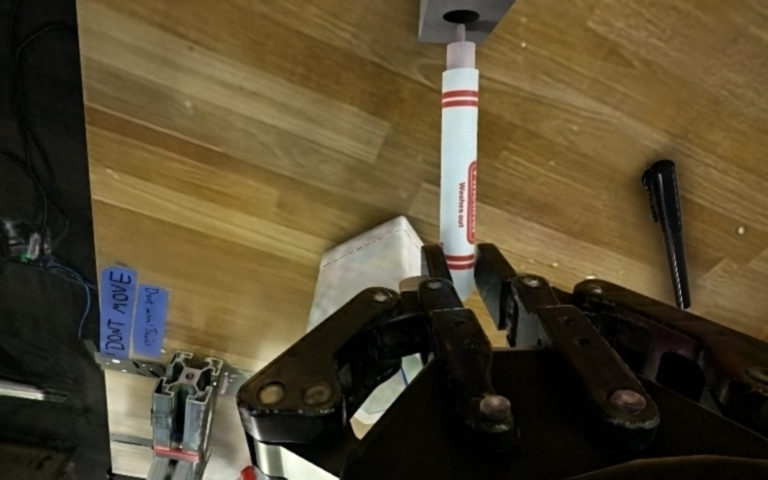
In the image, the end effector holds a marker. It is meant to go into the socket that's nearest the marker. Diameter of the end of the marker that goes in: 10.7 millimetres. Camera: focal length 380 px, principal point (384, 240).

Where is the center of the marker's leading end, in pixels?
(461, 23)
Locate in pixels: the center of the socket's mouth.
(461, 16)
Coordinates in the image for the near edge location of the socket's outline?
(461, 9)
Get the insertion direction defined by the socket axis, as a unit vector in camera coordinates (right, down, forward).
[0.04, -0.98, -0.20]
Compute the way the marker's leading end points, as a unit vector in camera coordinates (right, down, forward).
[-0.02, -0.98, -0.20]
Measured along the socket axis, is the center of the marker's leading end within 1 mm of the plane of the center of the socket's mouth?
Yes
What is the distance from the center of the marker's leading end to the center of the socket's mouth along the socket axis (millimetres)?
0.0
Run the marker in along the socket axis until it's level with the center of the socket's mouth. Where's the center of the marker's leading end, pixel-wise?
(461, 23)
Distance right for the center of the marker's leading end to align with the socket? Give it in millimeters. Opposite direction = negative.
-0.3
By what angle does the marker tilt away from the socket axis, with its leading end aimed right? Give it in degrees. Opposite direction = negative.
-4
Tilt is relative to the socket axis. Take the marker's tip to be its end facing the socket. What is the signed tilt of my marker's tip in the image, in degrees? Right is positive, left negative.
-4°
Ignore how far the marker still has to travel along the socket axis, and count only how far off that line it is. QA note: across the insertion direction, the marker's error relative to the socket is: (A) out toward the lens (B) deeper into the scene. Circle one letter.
B
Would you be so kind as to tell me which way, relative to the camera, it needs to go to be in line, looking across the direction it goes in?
Toward the camera
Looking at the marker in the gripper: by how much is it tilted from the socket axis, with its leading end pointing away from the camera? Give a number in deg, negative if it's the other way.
-1
